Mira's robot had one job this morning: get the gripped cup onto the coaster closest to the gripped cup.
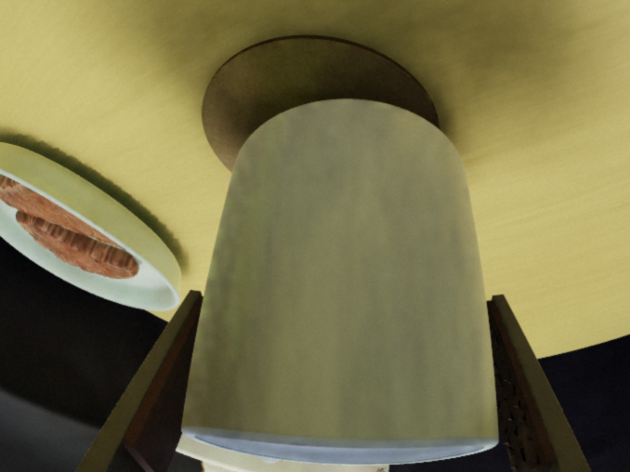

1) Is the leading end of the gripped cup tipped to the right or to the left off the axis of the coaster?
Left
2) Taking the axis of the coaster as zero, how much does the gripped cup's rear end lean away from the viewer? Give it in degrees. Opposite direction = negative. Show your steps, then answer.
If it were straight, the gripped cup would be seen about 55° from end-on
It's seen about 47° from end-on
Its rear end leans 55 - 47 = 8° toward the viewer, so its leading end points away from the viewer
Answer: -8
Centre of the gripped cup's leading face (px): (349, 193)
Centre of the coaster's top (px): (317, 143)
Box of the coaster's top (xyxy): [202, 38, 440, 211]
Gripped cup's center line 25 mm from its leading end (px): (347, 249)
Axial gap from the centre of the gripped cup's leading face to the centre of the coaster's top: 23.3 mm
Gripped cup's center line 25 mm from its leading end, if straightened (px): (342, 253)
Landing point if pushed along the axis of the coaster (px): (353, 147)
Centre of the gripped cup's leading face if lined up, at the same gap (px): (308, 189)
